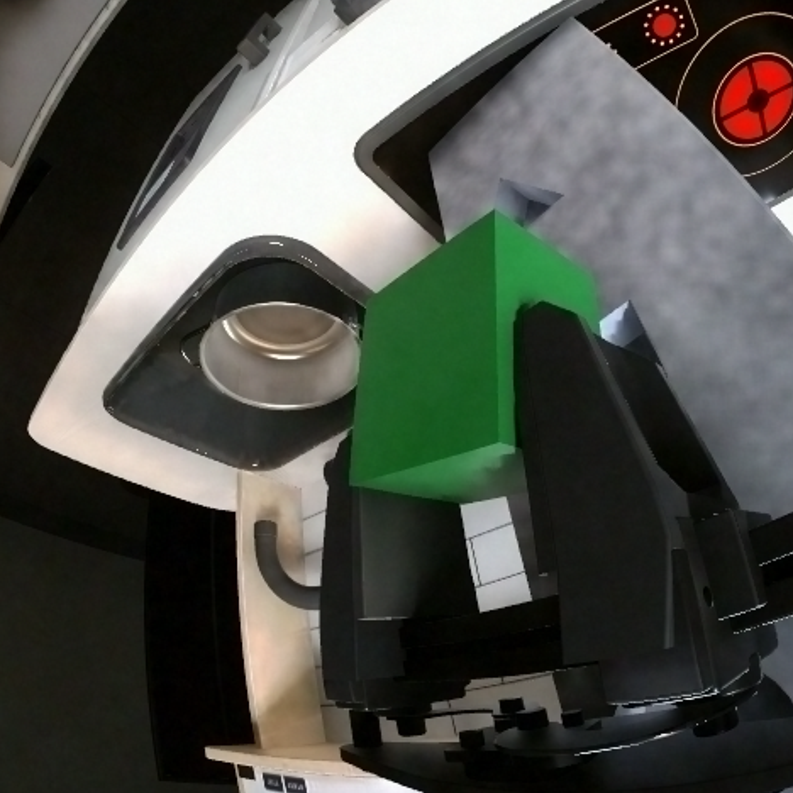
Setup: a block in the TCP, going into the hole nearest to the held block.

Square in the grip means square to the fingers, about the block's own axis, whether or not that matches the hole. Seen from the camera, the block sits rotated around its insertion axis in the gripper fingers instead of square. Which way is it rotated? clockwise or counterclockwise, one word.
clockwise
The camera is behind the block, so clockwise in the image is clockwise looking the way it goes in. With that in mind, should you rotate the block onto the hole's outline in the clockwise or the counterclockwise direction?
Rotate it in the counterclockwise direction.
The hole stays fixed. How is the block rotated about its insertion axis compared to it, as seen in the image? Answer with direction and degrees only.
clockwise 15 degrees
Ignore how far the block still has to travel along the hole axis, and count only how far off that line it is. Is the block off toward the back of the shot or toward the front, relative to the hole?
Toward the front
